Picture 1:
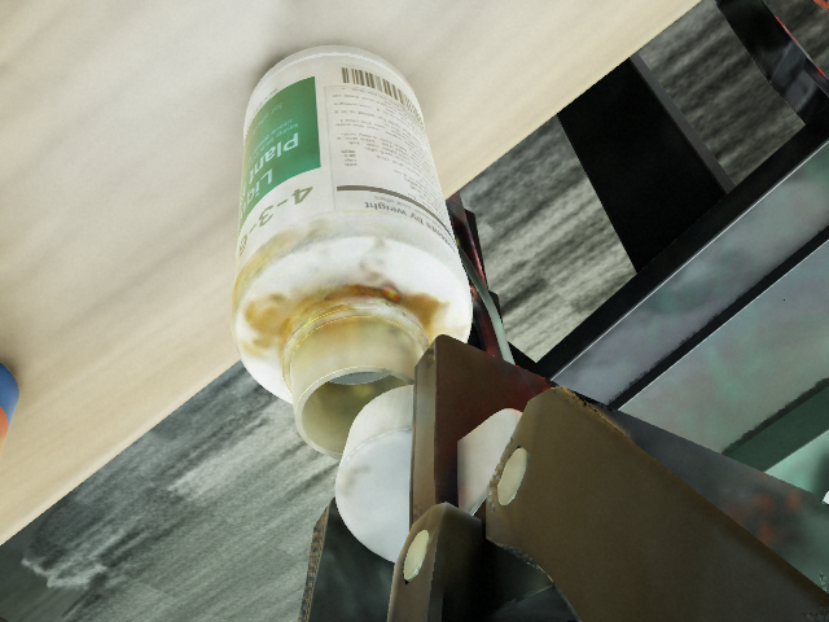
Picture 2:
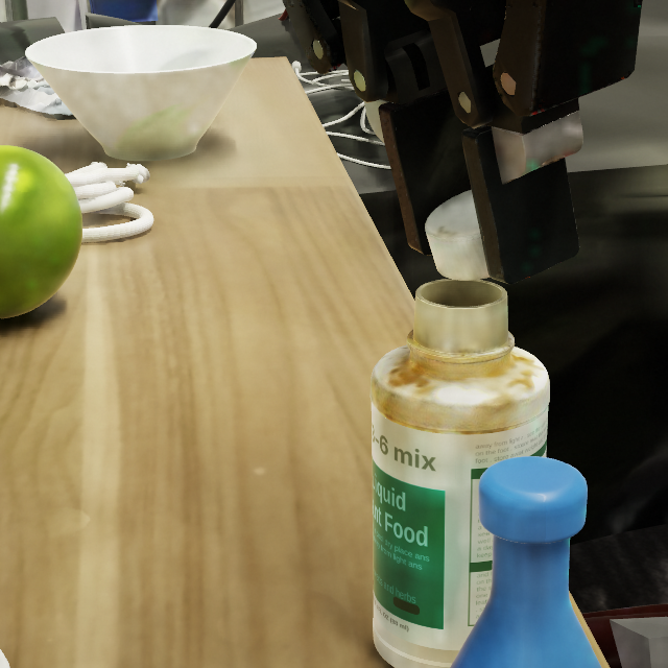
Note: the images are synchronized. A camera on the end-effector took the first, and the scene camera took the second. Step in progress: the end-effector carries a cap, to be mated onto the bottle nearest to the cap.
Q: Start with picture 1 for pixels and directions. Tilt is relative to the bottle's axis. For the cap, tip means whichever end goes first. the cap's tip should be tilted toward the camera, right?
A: yes
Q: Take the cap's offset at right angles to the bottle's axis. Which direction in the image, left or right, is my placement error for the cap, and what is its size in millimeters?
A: Right, 10.2 mm
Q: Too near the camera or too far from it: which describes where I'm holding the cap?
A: Too far from it.
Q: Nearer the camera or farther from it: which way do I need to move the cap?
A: Nearer the camera.
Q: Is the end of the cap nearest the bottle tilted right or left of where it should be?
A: right
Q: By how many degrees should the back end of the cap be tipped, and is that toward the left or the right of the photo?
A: 14°, toward the right.
